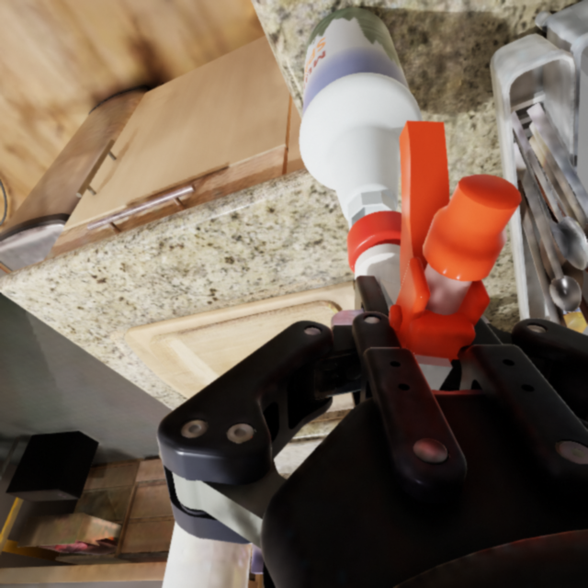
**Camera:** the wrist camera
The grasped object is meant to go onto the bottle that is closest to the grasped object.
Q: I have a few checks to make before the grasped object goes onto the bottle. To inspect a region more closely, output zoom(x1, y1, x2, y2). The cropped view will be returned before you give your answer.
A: zoom(210, 90, 500, 380)
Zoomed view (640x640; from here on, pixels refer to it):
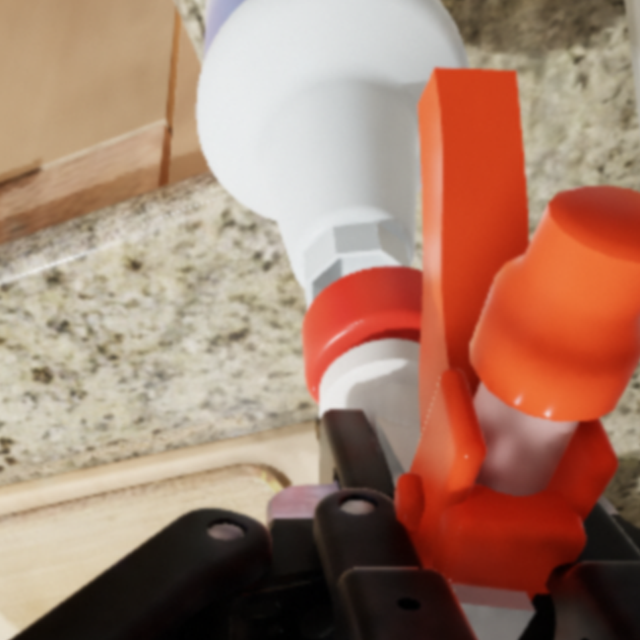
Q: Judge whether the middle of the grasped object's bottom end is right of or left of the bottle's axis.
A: Right
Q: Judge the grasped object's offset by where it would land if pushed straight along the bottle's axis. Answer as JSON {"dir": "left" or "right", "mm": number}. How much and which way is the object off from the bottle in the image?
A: {"dir": "right", "mm": 3.6}
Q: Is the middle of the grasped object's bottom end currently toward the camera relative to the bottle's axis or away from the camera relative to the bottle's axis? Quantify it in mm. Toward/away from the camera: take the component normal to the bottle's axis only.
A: Toward, 17.5 mm
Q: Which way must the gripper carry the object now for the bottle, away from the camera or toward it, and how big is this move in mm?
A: Away from the camera, 17.5 mm.
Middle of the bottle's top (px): (358, 293)
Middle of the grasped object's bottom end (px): (379, 328)
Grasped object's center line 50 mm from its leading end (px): (410, 516)
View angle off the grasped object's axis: 42 deg
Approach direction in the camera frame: [0.03, -0.76, 0.65]
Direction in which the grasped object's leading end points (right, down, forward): [0.03, -0.75, 0.66]
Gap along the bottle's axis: 33.1 mm
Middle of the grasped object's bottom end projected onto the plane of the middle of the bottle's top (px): (364, 234)
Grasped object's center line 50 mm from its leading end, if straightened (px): (411, 518)
